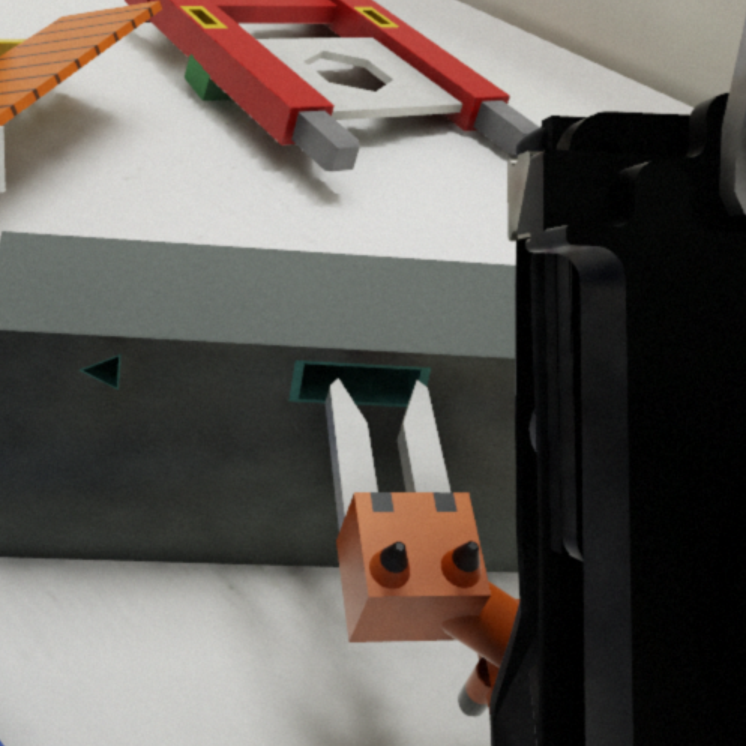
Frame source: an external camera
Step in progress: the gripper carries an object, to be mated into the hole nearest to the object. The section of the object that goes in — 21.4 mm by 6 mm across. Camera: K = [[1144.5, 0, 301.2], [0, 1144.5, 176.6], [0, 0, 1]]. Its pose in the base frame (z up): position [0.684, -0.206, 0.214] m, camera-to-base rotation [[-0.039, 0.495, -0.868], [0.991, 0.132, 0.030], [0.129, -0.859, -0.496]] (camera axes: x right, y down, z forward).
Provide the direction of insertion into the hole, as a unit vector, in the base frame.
[-0.99, -0.12, 0.00]
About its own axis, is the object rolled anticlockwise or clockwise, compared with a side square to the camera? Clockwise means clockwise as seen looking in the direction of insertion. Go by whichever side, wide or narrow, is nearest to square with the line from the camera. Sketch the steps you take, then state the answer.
Across its leading end, its midline runs from (328, 386) to (420, 388)
Square to the camera, that would run from (328, 394) to (421, 379)
So it's rolled about 17° clockwise
Answer: Clockwise
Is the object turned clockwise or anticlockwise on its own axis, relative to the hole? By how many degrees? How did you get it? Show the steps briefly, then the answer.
Across its leading end, its midline runs from (328, 386) to (420, 388)
Matched to the hole, that would run from (328, 386) to (420, 387)
So it's rolled about 1° clockwise
Answer: 1° clockwise
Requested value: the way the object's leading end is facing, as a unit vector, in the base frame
[-0.96, -0.16, 0.24]
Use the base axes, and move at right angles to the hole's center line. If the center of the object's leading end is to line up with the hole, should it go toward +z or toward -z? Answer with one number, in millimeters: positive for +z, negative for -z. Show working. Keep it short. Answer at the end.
Move to the right ≈ -3.1 mm, along [-0.11, 0.95, 0.30]
Move further from the camera ≈ -0.4 mm, along [-0.03, 0.29, -0.95]
z: -3.1 × 0.3 + -0.4 × -0.95 = -0.5 mm
Answer: -0.5
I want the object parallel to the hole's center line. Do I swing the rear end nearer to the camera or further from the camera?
Nearer
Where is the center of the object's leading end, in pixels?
(374, 387)
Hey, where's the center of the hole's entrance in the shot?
(359, 384)
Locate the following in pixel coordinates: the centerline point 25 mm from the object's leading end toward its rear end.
(392, 492)
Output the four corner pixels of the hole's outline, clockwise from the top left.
(304, 363), (421, 370), (413, 404), (298, 398)
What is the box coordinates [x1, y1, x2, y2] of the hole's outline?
[298, 363, 421, 404]
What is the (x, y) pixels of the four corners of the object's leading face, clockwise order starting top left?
(331, 377), (423, 379), (417, 396), (326, 394)
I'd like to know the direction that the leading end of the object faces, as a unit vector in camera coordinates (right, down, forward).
[-0.09, -0.70, 0.71]
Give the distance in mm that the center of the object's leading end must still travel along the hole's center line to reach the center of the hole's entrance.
1.3 mm
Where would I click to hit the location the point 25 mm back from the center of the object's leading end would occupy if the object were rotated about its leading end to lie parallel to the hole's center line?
(391, 473)
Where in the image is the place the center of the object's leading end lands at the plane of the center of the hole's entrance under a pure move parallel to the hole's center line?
(374, 383)
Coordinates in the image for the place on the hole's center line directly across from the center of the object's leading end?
(360, 388)
